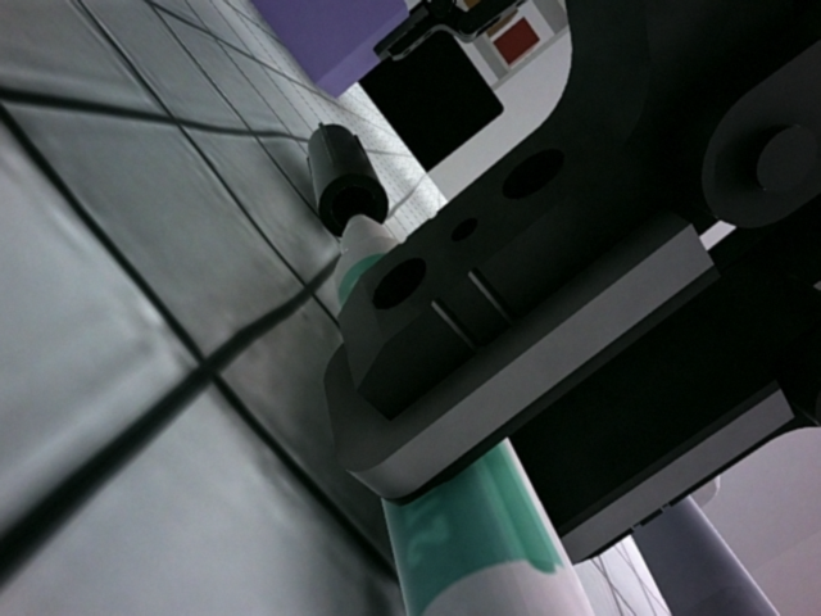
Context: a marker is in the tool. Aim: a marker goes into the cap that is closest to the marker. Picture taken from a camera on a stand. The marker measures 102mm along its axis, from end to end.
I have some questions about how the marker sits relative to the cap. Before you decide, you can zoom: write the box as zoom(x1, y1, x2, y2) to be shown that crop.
zoom(300, 170, 430, 300)
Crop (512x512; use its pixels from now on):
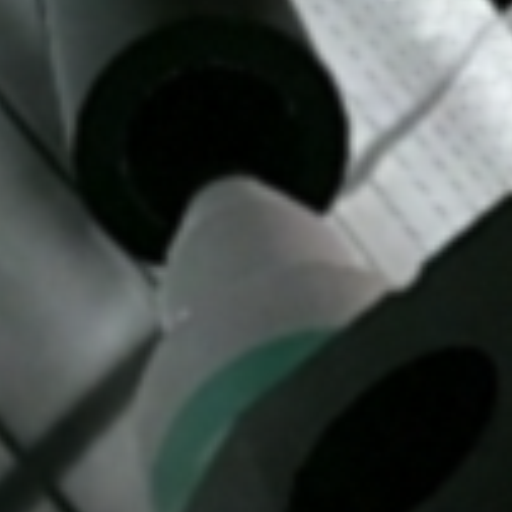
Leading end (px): (225, 198)
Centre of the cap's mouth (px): (214, 151)
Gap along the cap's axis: 7.6 mm
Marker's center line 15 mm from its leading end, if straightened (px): (270, 323)
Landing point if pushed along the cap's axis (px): (205, 143)

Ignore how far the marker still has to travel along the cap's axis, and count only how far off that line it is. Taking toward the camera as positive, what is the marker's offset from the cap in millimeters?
0.7 mm

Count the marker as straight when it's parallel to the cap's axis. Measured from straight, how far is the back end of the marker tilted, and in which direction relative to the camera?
3°, toward the camera

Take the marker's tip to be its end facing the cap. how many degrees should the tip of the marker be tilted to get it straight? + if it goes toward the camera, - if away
+3°

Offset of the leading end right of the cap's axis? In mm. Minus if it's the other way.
-0.3

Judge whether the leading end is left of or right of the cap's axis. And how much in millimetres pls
0.3 mm left
